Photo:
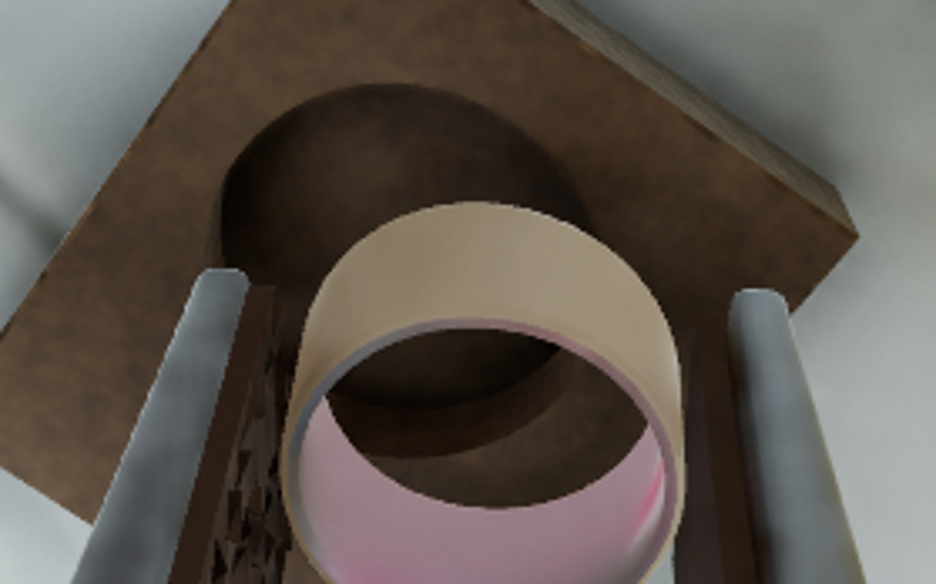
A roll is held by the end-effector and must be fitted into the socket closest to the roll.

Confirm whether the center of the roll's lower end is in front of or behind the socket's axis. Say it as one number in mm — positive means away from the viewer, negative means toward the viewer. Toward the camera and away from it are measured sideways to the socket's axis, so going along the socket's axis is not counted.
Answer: 1.4
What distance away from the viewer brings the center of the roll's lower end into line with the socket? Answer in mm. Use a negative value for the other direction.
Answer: -1.4
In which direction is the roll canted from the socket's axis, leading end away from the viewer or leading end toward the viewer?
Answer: Toward
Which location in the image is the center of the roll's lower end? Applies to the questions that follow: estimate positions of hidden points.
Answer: (490, 368)
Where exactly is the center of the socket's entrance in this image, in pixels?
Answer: (402, 276)
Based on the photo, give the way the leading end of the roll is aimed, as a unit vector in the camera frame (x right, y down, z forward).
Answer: [0.09, -0.44, 0.89]
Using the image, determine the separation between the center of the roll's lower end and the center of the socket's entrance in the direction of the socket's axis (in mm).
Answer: 14.1 mm
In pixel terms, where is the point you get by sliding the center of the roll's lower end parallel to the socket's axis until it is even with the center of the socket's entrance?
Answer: (493, 301)
